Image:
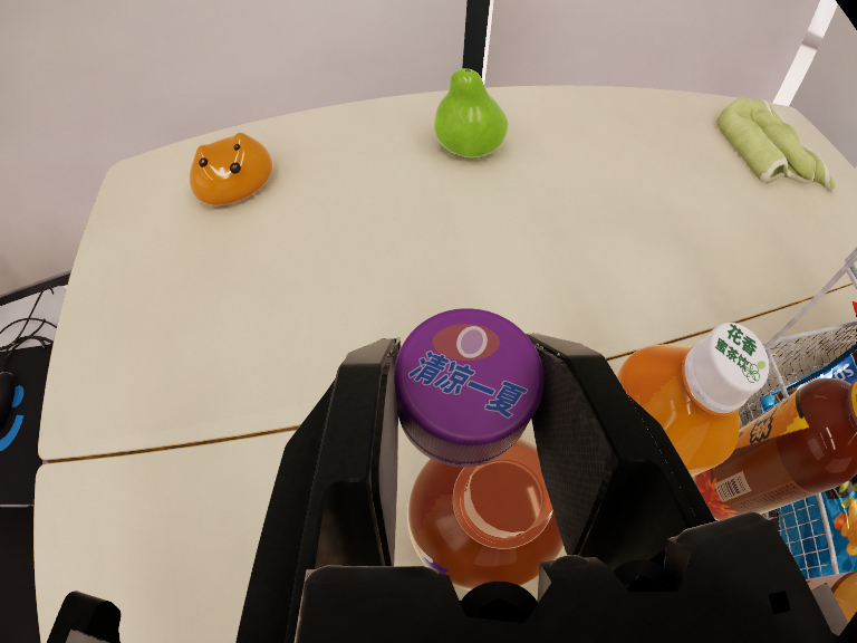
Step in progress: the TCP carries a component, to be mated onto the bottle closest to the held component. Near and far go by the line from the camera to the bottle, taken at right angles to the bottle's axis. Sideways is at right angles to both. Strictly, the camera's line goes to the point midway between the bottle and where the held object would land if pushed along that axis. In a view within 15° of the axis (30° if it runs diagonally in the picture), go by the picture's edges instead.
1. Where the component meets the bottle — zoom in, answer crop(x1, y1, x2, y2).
crop(240, 270, 600, 630)
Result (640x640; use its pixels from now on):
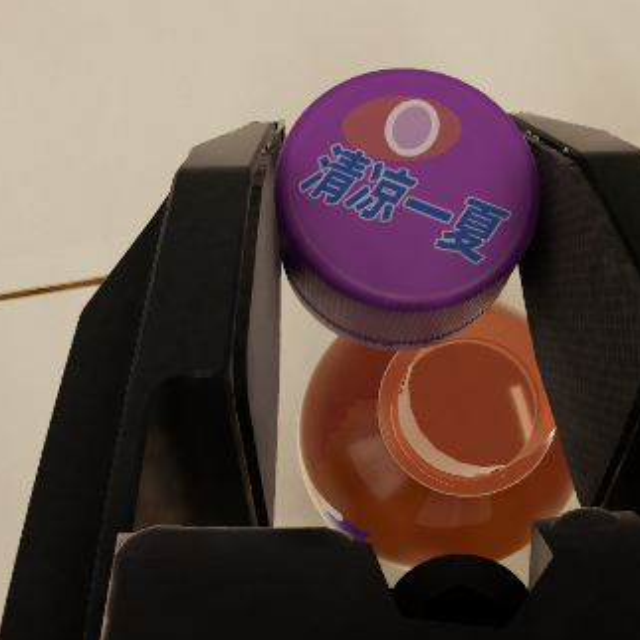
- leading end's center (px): (395, 238)
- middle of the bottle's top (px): (487, 388)
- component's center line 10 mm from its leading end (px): (403, 207)
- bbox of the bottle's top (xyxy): [408, 313, 564, 467]
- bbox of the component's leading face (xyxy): [280, 136, 509, 350]
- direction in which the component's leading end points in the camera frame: [-0.01, 0.53, 0.85]
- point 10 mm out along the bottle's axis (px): (500, 375)
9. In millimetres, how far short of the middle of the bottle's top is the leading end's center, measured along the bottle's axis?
Unclear when looking along the axis: about 18 to 31 mm. A side view would settle it.
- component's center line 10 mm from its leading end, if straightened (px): (402, 206)
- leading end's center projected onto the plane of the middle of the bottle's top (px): (384, 297)
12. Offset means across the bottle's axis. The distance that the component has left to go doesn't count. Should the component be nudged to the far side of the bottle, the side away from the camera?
No
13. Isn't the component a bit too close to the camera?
No
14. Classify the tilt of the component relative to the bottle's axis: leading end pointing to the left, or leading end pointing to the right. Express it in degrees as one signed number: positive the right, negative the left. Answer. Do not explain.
-1
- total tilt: 1°
